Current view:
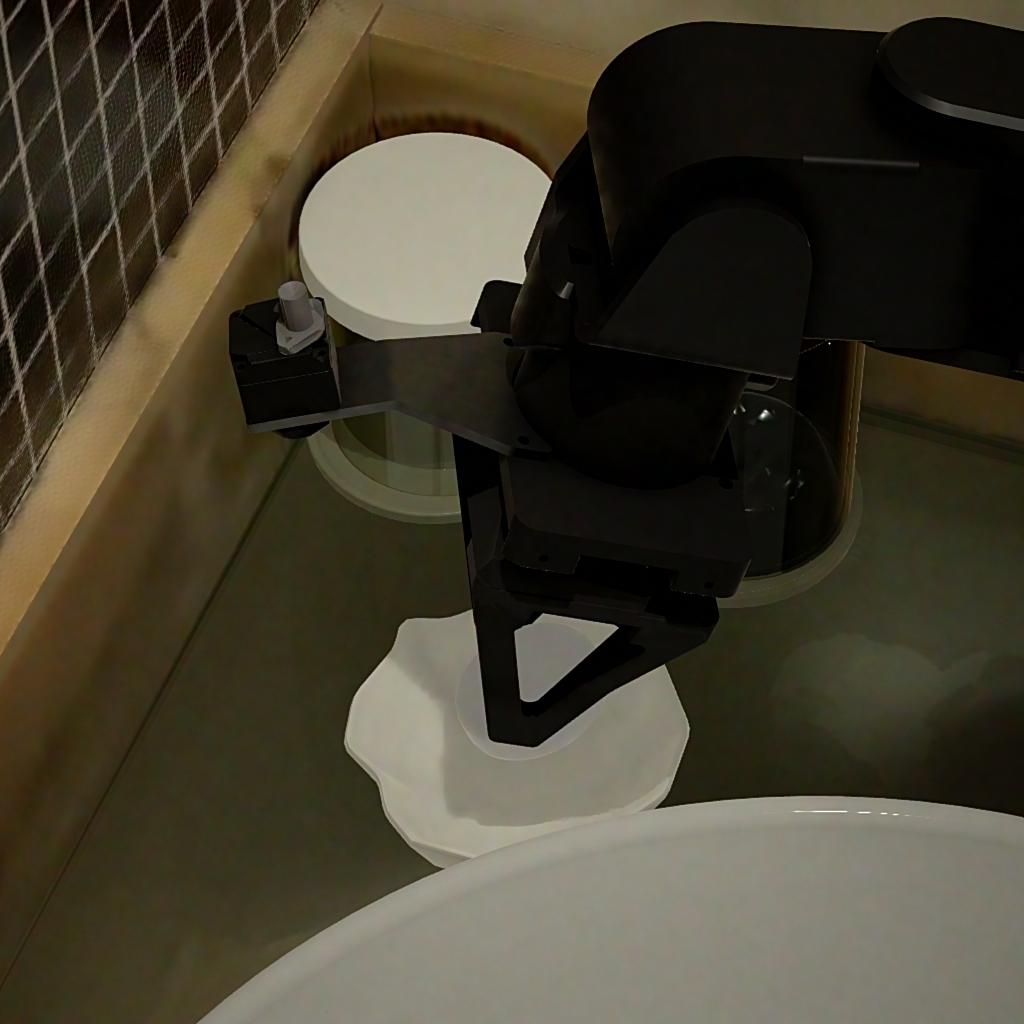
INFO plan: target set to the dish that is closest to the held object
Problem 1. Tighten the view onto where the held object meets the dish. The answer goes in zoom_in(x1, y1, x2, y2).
zoom_in(250, 414, 860, 1024)
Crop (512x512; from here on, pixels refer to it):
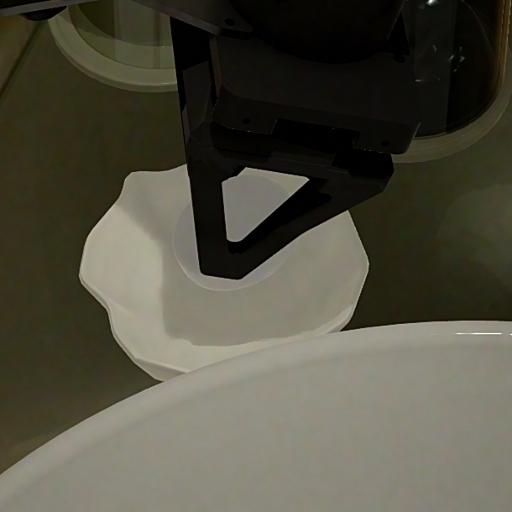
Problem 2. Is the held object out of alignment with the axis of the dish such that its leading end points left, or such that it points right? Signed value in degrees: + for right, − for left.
+21
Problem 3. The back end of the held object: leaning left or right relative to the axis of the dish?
Left
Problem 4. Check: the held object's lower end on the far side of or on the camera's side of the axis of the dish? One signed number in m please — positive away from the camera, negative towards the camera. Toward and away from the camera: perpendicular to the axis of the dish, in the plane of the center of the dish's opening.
-0.0018
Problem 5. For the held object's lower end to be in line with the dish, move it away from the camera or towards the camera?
Away
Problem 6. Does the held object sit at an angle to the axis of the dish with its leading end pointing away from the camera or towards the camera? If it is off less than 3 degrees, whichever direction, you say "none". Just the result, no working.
Towards
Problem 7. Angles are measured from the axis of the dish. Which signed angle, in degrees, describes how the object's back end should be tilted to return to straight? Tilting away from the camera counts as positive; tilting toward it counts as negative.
-6°
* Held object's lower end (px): (243, 244)
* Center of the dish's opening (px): (221, 260)
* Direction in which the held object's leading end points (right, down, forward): [0.37, 0.67, 0.65]
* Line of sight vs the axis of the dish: 37 degrees
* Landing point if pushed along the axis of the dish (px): (243, 264)
